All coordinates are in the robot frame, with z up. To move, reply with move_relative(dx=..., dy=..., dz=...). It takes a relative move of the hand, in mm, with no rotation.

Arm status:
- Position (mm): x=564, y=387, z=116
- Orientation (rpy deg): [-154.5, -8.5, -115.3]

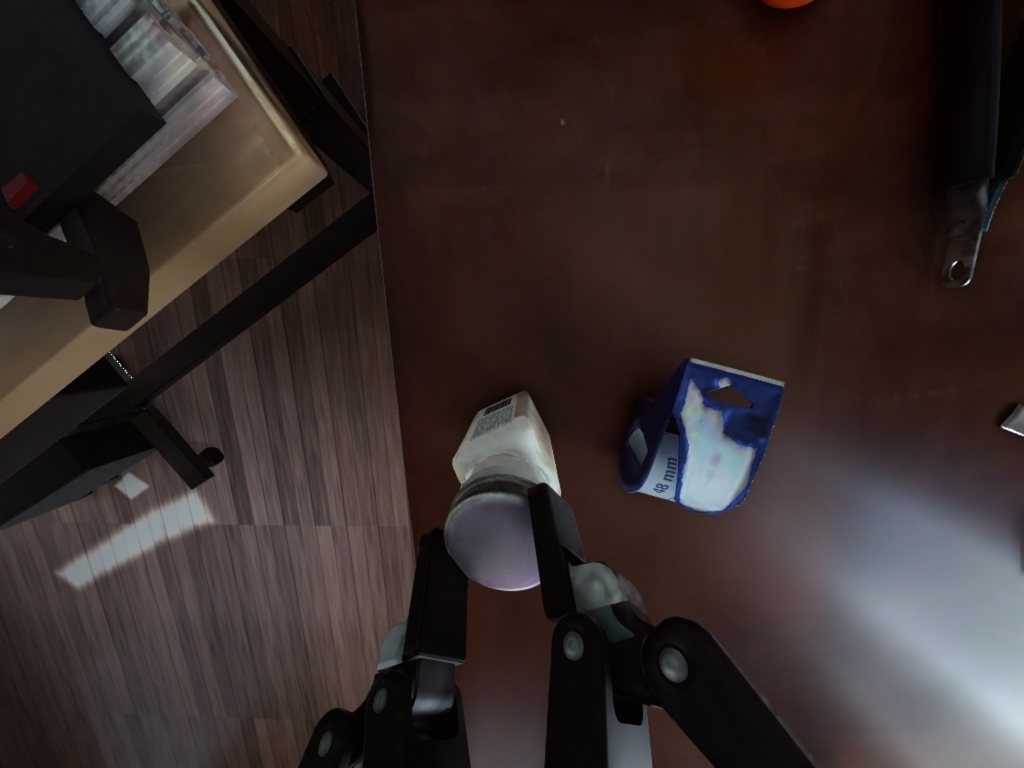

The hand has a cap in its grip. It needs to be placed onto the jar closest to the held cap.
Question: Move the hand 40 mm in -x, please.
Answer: move_relative(dx=-40, dy=0, dz=0)

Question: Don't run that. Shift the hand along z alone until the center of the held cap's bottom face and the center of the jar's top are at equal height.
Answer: move_relative(dx=0, dy=0, dz=-9)
